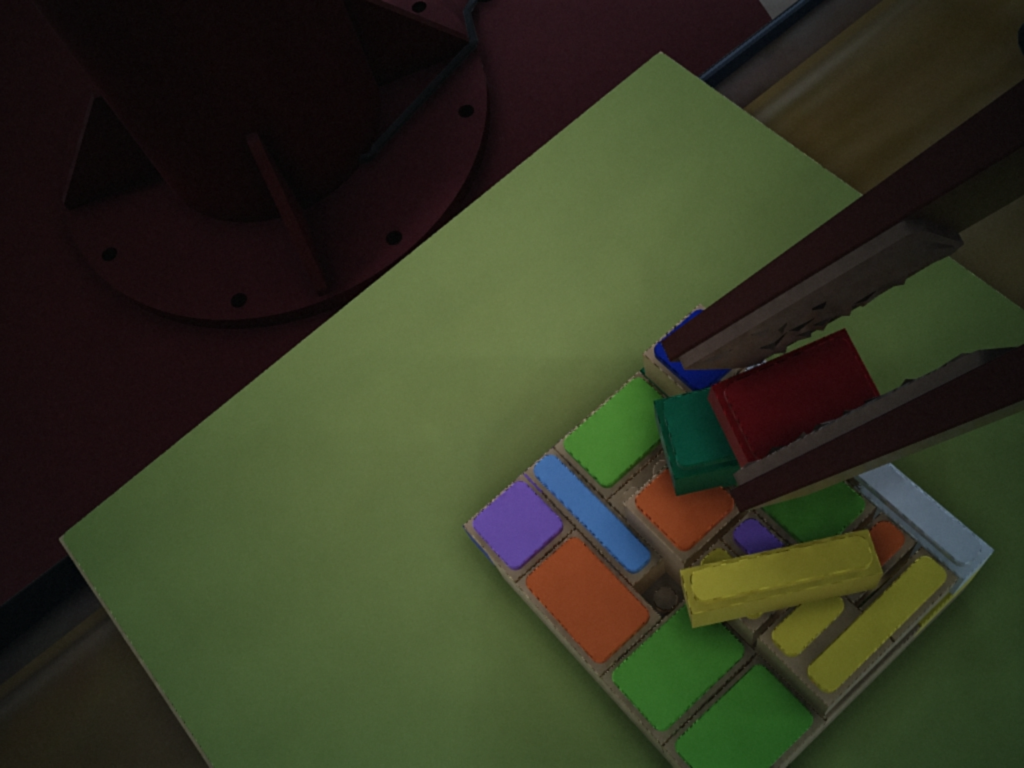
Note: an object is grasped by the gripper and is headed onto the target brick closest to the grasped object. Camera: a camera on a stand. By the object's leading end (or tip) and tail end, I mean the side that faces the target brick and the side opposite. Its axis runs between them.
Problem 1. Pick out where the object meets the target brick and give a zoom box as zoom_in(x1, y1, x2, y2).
zoom_in(520, 60, 1010, 550)
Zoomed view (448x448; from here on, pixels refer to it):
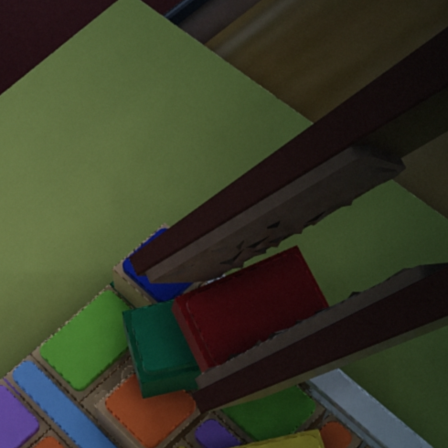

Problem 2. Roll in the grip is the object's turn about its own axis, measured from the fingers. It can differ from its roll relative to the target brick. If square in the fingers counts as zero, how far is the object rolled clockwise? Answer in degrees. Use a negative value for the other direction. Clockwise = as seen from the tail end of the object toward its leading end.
-1

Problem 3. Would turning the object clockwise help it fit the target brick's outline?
Yes.

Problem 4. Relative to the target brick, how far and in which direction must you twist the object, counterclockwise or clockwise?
Twist it 11° clockwise.

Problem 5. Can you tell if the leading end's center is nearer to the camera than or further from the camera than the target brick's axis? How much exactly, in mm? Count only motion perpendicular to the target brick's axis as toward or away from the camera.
0.7 mm nearer

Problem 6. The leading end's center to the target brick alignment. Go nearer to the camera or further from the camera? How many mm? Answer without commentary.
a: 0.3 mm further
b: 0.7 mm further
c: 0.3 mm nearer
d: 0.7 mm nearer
b

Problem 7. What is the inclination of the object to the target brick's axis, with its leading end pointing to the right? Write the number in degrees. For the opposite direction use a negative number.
-6

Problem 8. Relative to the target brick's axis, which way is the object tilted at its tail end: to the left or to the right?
right

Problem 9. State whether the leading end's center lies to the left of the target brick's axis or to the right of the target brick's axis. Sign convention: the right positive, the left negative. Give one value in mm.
6.6

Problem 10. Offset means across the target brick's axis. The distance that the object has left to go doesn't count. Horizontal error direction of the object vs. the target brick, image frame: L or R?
R

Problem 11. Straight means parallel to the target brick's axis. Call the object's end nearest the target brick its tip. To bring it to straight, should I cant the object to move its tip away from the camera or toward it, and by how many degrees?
Tip toward the camera, 12°

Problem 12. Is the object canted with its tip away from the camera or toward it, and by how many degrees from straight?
Tip away from the camera, 12°

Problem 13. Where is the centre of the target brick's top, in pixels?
(212, 323)

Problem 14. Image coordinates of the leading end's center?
(248, 321)

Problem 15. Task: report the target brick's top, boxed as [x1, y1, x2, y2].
[127, 274, 300, 374]

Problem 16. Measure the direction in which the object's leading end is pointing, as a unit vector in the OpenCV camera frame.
[0.11, 0.23, 0.97]

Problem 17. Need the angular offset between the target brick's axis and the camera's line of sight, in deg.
24

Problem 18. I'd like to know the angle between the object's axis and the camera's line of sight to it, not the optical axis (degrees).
14

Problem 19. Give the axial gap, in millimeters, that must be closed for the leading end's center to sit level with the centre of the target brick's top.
4.5 mm

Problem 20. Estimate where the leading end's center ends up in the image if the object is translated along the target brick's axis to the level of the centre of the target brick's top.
(246, 331)

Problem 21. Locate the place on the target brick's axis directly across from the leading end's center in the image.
(212, 314)

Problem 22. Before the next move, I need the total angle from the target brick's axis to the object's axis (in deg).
13

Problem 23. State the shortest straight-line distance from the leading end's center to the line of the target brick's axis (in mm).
6.6
